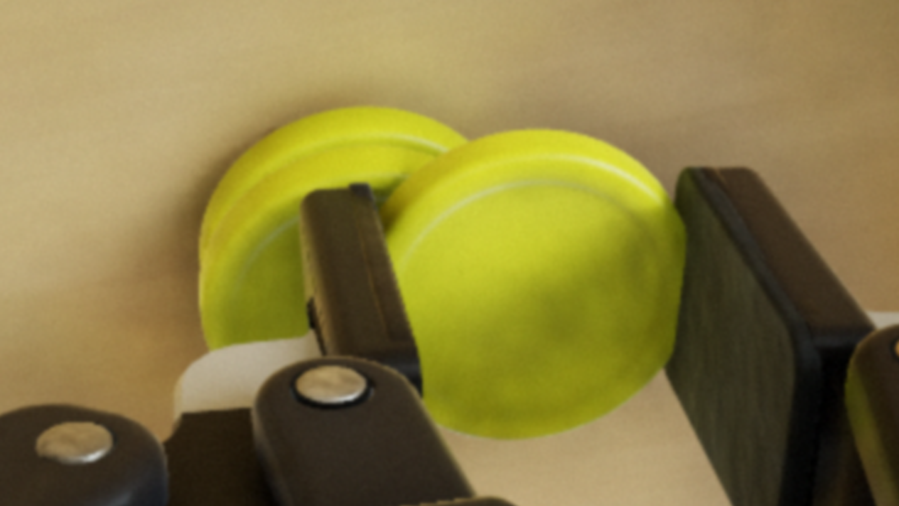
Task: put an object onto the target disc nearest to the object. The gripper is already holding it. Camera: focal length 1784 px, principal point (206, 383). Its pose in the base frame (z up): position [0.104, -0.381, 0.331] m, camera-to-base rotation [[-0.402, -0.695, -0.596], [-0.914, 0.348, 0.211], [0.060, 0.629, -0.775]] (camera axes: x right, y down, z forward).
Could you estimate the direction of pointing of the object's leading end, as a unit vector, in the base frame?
[-0.11, 0.01, -0.99]
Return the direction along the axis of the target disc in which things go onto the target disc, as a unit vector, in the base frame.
[0.00, 0.00, -1.00]
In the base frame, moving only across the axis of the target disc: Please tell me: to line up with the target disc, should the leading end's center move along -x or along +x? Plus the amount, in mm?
+x, 1 mm
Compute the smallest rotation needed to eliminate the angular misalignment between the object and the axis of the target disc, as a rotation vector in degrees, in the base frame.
[0, -6, 0]
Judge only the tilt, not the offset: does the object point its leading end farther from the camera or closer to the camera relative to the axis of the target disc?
farther
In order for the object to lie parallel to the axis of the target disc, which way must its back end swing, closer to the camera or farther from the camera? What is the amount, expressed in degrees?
farther, 6°
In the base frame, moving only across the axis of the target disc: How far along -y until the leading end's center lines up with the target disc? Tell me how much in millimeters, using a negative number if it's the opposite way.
-15
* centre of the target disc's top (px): (362, 310)
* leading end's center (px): (517, 276)
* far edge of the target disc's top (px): (399, 427)
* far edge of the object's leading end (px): (549, 406)
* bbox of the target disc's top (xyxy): [203, 175, 523, 433]
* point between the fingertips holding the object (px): (517, 267)
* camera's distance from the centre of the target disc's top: 17.6 cm
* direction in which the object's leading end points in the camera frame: [-0.02, -0.55, 0.84]
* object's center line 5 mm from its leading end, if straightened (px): (527, 307)
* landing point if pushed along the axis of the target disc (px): (513, 265)
